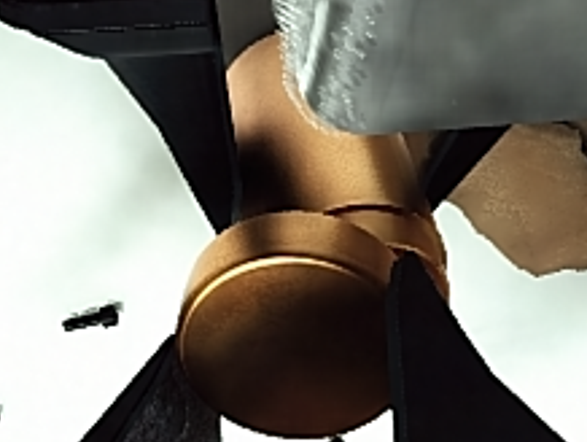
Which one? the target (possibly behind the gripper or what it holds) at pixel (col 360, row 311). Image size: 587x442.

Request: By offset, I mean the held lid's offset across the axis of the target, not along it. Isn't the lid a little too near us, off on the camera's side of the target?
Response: Yes

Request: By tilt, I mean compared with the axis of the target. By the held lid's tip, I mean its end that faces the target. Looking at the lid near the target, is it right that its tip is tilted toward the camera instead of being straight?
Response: No

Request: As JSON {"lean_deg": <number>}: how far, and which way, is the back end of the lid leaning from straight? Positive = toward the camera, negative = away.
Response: {"lean_deg": 11}

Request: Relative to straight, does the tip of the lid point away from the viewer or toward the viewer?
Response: away

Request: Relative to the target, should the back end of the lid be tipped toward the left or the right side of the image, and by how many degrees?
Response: Toward the right side, 11 degrees

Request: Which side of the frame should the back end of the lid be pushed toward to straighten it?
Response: Right

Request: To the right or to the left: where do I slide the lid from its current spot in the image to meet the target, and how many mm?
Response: To the right, 9.0 mm

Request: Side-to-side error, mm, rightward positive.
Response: -9.0 mm

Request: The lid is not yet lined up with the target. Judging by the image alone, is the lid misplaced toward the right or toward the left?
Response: Toward the left
